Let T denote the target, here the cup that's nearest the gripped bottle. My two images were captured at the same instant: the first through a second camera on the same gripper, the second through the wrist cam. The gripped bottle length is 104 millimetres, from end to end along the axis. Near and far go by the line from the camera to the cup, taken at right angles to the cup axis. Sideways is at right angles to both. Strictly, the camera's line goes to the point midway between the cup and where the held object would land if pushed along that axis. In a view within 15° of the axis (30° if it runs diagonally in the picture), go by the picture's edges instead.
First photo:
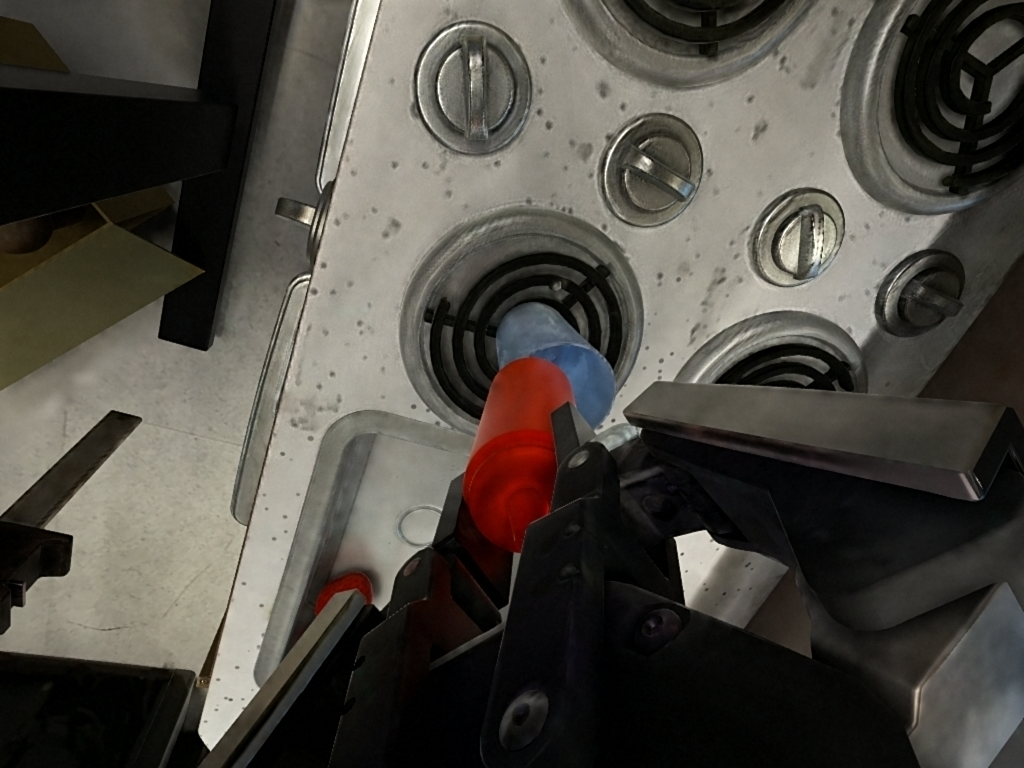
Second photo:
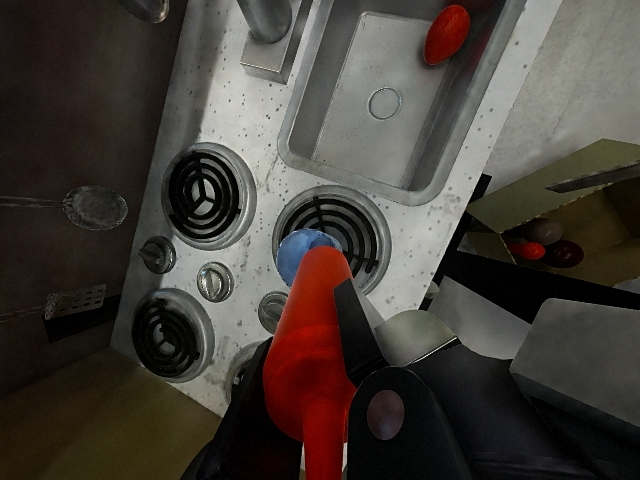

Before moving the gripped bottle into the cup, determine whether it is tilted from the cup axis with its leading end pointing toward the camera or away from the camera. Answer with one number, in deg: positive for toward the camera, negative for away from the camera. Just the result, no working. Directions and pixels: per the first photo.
-14
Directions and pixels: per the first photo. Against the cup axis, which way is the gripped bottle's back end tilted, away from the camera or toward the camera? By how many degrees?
14° toward
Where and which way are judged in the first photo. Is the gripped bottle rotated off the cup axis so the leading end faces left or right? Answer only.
Right
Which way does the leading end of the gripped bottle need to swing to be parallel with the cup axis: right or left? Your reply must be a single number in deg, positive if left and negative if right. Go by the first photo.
+6
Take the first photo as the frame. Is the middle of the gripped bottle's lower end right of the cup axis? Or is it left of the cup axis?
Left
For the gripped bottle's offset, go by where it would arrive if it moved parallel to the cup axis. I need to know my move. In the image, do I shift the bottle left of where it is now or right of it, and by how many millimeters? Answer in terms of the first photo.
Right of it, 11.0 mm
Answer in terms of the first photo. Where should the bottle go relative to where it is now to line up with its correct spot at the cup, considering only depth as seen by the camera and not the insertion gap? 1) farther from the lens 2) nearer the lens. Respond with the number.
1
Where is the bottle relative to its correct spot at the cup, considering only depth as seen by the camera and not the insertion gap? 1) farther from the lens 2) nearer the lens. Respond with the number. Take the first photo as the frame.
2
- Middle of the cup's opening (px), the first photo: (560, 396)
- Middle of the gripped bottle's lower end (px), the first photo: (531, 396)
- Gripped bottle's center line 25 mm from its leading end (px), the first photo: (530, 417)
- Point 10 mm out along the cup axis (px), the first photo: (566, 407)
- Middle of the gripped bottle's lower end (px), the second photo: (323, 268)
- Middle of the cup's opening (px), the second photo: (307, 261)
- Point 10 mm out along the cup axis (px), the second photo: (302, 264)
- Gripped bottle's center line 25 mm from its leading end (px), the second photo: (323, 285)
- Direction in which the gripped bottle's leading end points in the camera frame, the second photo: [0.02, -0.23, 0.97]
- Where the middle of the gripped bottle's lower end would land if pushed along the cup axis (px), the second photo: (325, 266)
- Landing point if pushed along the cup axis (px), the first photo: (528, 390)
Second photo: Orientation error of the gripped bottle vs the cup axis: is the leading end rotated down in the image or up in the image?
Up
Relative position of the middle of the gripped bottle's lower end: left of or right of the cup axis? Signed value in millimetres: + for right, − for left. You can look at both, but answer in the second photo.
+13.6
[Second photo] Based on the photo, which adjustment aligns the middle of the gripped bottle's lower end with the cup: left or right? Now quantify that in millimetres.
13.6 mm left
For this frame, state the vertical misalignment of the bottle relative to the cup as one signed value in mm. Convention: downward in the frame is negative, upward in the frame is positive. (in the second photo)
-3.4 mm
